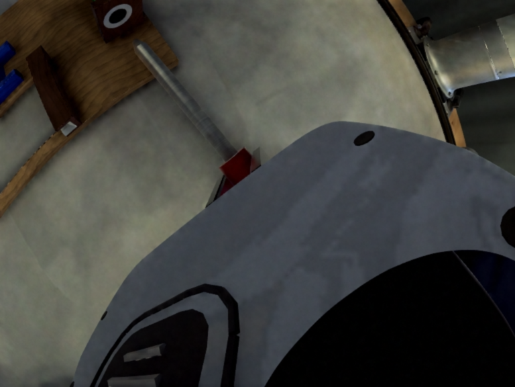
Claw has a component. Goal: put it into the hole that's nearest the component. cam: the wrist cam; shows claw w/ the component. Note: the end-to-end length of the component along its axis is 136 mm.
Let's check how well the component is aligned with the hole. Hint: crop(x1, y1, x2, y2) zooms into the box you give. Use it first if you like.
crop(90, 0, 190, 100)
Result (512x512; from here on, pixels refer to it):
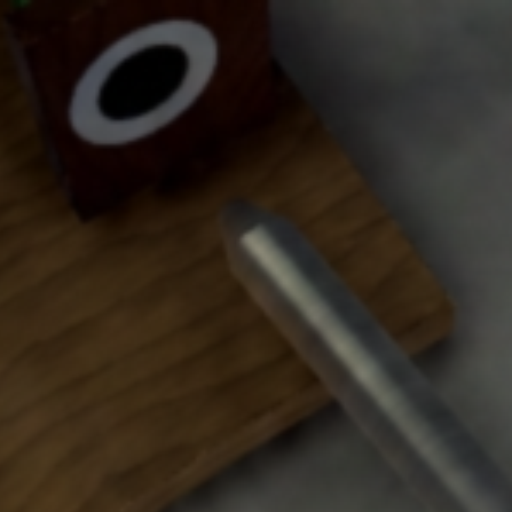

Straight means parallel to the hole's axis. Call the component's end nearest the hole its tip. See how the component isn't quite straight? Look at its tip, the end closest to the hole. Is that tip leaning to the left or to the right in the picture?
Left

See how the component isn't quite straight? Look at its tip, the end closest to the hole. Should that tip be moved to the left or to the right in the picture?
Right
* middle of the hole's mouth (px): [143, 82]
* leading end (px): [229, 208]
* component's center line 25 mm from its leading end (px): [337, 336]
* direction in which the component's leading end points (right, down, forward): [-0.62, -0.74, -0.26]
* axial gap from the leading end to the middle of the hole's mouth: 2.8 cm
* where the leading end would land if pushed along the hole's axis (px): [142, 79]
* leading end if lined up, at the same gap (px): [230, 211]
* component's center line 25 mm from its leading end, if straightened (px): [324, 347]
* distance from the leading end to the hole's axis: 0.1 cm
